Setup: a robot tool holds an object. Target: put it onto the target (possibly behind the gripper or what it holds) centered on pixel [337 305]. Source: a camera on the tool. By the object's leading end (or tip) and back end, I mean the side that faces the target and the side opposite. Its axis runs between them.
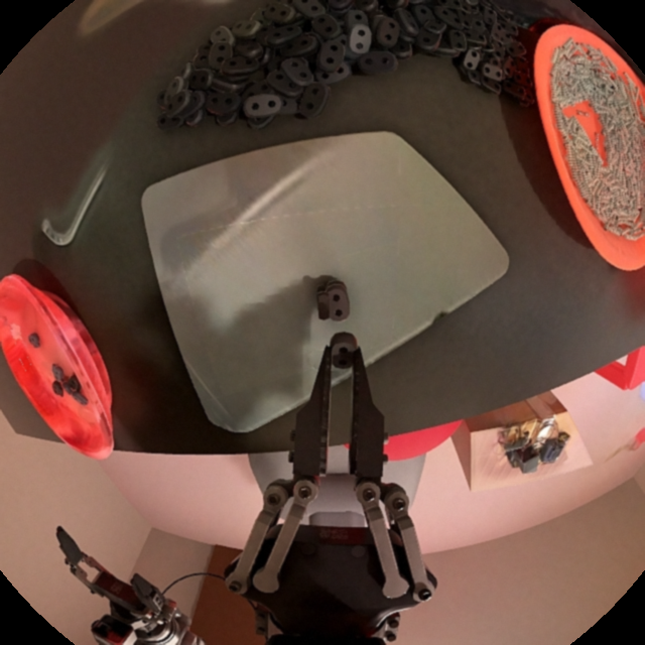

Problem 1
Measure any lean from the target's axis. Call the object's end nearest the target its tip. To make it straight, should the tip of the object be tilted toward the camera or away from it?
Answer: The tip should be tilted 19° away from the camera.
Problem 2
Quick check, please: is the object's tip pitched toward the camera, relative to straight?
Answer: Yes
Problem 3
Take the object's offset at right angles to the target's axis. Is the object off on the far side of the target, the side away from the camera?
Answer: Yes
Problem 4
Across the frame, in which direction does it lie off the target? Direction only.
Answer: right
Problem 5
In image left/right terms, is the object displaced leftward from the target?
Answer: No
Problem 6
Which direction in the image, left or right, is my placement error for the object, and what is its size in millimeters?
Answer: Right, 3.3 mm
